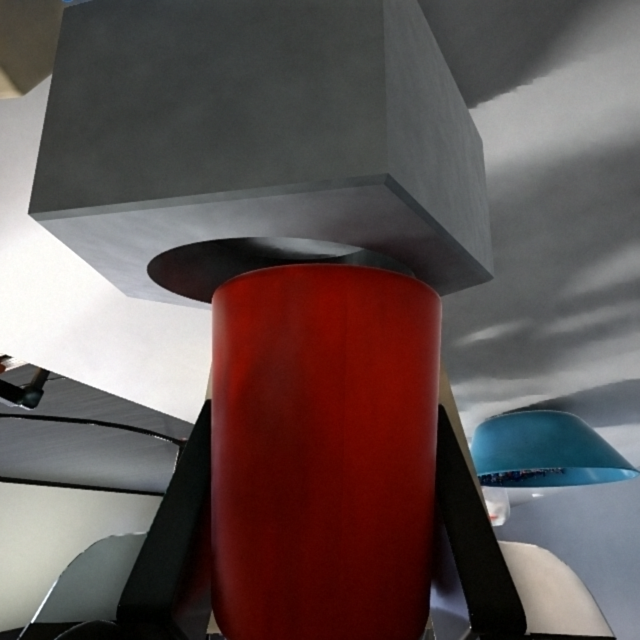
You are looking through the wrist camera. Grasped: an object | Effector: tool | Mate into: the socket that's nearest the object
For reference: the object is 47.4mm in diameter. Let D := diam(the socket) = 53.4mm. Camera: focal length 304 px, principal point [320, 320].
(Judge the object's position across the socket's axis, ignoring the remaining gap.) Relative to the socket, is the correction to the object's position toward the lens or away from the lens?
Toward the lens
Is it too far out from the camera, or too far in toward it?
Too far out from the camera, 1 mm.
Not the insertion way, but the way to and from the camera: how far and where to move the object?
1 mm closer to the camera
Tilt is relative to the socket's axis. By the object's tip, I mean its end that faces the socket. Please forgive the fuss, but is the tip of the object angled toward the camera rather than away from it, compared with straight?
No
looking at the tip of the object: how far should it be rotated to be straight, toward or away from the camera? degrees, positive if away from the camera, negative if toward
-4°
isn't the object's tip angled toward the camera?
no
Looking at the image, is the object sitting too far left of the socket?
No
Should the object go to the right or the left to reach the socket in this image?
The left
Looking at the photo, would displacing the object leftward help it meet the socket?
Yes
